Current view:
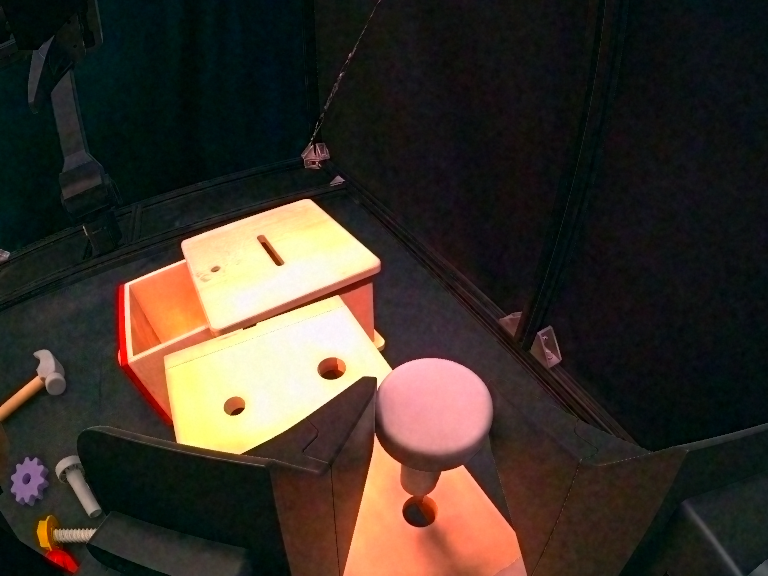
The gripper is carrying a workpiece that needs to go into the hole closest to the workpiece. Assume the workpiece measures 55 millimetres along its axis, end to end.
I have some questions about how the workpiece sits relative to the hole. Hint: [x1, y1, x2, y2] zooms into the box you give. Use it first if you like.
[320, 400, 480, 560]
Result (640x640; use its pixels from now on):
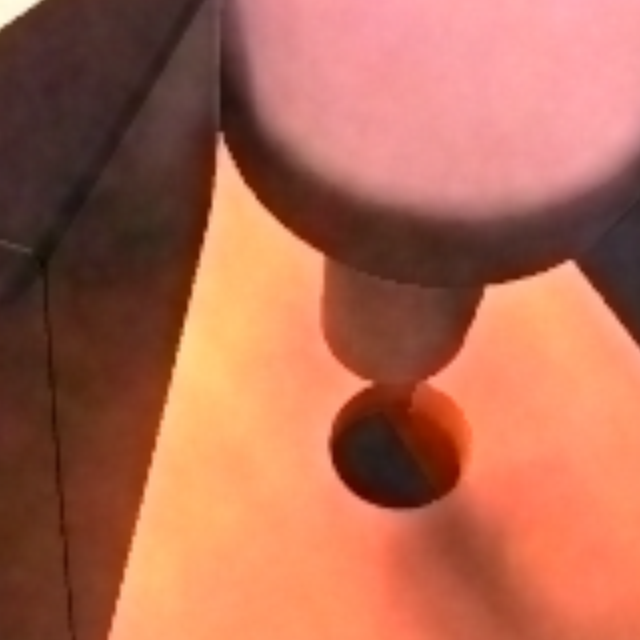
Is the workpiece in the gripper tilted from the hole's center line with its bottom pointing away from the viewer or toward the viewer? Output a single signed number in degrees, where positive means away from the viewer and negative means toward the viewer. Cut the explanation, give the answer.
-1
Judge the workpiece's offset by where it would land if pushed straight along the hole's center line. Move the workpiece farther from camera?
No
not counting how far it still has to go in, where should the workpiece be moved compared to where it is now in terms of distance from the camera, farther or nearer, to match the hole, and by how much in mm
nearer, 2.9 mm
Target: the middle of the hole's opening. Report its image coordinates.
(400, 444)
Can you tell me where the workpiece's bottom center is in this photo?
(394, 320)
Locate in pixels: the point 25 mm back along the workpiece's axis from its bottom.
(419, 206)
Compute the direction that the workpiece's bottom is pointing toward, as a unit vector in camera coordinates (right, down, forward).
[-0.01, 0.78, 0.63]
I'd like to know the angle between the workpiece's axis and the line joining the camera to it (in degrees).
23
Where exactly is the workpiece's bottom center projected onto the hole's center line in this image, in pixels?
(426, 355)
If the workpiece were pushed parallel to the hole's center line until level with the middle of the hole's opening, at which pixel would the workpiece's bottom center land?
(373, 414)
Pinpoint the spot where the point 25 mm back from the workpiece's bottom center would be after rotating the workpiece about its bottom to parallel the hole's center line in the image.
(416, 211)
